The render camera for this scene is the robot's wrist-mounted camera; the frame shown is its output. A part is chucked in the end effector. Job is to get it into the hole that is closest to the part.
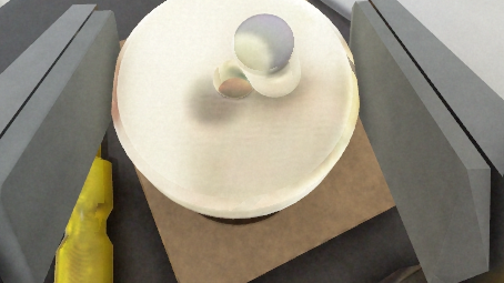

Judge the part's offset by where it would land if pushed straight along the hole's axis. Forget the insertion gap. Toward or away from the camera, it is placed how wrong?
Too much toward the camera

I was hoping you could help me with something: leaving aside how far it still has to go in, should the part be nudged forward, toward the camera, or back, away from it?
back

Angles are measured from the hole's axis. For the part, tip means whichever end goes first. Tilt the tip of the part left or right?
Left

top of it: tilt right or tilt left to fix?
right

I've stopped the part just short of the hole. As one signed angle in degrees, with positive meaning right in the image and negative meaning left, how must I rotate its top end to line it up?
3°

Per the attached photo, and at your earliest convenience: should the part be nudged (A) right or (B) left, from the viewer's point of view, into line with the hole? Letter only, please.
A
